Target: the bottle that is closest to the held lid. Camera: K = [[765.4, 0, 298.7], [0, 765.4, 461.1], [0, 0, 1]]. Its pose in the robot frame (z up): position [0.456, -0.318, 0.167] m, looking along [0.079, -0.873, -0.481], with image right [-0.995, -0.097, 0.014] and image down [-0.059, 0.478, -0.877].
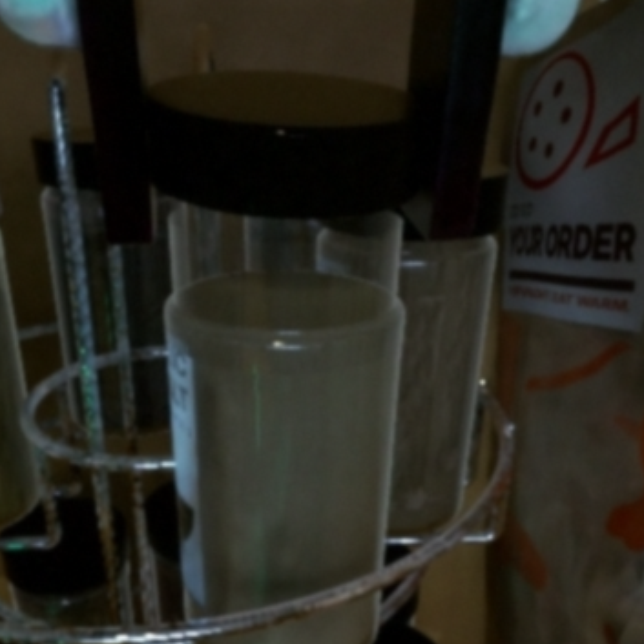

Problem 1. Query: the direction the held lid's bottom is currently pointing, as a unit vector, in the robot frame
[0.05, -0.12, -0.99]
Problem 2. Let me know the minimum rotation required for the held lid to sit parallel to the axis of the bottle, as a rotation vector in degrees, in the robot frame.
[7, 3, 0]
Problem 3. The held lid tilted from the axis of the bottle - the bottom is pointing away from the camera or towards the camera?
Away
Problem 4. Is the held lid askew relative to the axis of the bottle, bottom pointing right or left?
Left
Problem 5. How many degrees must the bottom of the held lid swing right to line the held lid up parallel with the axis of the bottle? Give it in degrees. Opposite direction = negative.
+2
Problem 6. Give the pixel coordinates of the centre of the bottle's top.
(284, 296)
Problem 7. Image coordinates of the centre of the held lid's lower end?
(283, 175)
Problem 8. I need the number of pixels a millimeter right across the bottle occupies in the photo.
5.6
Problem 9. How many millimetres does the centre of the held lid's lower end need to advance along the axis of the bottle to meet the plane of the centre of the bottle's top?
20 mm
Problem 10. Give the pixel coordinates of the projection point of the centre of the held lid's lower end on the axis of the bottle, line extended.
(285, 175)
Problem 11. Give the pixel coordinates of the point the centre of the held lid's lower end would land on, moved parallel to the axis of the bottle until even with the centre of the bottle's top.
(283, 296)
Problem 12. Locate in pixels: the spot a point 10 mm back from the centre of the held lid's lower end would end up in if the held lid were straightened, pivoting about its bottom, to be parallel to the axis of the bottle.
(284, 109)
